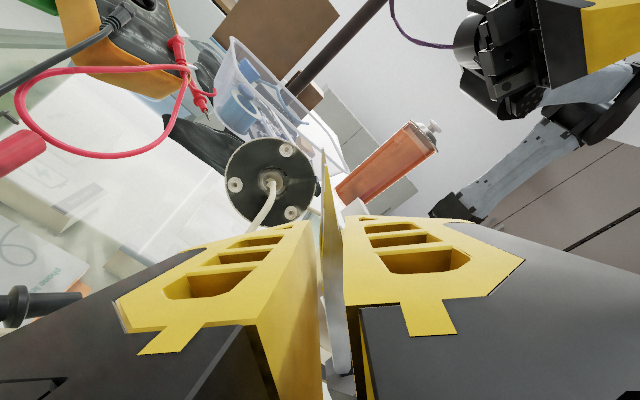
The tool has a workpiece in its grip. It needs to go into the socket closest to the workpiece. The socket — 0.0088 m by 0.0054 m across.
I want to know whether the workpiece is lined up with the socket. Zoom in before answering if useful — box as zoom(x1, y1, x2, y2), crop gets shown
zoom(260, 280, 380, 400)
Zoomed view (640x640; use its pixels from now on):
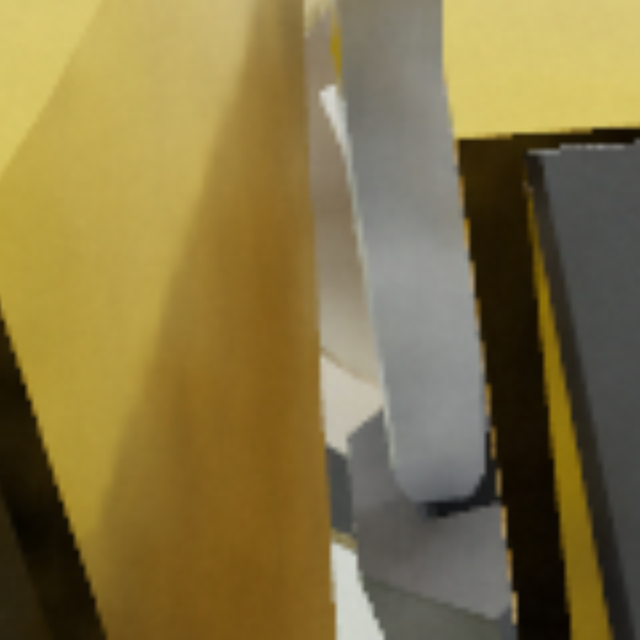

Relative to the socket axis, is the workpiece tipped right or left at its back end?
right

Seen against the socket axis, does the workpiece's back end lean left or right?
right

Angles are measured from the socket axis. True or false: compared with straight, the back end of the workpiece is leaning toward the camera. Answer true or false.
true

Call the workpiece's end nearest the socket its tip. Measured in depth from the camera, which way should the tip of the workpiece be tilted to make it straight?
Toward the camera

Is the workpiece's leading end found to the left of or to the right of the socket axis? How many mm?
2.3 mm left

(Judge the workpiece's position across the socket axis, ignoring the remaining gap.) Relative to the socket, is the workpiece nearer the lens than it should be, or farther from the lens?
Nearer

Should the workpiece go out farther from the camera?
Yes

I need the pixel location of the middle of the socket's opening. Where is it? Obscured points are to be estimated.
[471, 472]

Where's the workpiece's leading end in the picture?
[439, 479]

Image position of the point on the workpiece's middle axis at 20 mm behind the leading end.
[422, 300]

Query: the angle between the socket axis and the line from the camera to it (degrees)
35.7

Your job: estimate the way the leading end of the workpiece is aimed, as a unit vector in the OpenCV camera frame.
[0.09, 0.87, 0.48]

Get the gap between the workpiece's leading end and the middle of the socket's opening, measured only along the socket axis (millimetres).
2.0

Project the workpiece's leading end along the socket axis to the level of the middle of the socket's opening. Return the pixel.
[446, 497]

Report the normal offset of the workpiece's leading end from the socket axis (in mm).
2.5
